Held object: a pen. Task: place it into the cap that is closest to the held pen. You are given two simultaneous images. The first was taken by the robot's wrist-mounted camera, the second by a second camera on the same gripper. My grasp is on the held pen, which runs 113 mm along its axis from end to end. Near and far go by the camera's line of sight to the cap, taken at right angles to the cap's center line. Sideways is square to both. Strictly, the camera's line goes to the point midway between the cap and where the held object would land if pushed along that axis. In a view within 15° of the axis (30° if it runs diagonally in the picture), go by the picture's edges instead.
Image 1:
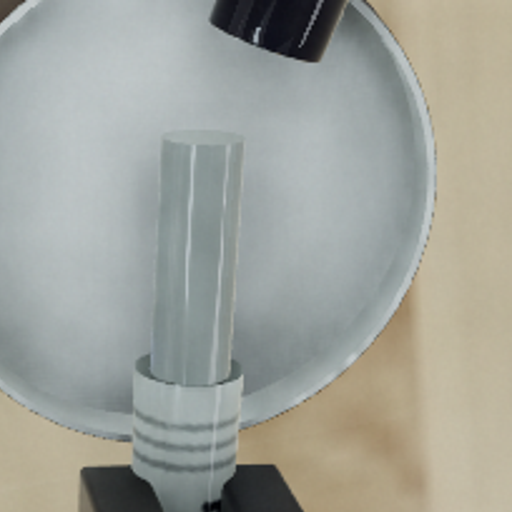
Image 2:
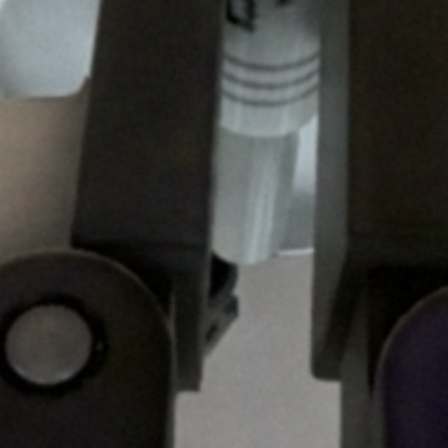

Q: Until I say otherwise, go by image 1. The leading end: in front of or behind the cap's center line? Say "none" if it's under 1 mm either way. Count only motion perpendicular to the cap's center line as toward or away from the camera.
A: In front
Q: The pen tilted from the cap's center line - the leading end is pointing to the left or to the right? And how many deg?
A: Left, 19°
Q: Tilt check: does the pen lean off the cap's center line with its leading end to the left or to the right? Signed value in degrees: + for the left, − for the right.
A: 19
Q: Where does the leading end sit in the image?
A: (203, 137)
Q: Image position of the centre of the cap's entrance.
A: (263, 42)
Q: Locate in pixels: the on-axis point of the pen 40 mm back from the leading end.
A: (183, 475)
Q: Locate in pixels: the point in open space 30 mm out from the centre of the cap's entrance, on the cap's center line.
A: (159, 293)
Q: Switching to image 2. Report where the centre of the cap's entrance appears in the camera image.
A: (187, 261)
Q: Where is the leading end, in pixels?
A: (244, 227)
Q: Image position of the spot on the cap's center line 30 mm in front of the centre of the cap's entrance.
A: (289, 109)
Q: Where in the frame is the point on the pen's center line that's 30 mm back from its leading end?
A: (262, 60)
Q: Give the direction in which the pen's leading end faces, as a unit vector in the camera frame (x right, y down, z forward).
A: [-0.07, 0.59, 0.80]
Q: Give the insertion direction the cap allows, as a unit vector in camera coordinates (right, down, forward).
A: [-0.38, 0.60, 0.70]
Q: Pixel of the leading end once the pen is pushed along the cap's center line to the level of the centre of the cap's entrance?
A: (208, 278)
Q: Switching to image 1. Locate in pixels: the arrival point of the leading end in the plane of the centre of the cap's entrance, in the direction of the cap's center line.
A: (243, 37)
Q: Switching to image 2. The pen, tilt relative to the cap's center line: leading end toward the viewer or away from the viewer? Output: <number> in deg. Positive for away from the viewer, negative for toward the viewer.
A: 12
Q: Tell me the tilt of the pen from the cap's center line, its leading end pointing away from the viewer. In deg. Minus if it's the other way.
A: 12
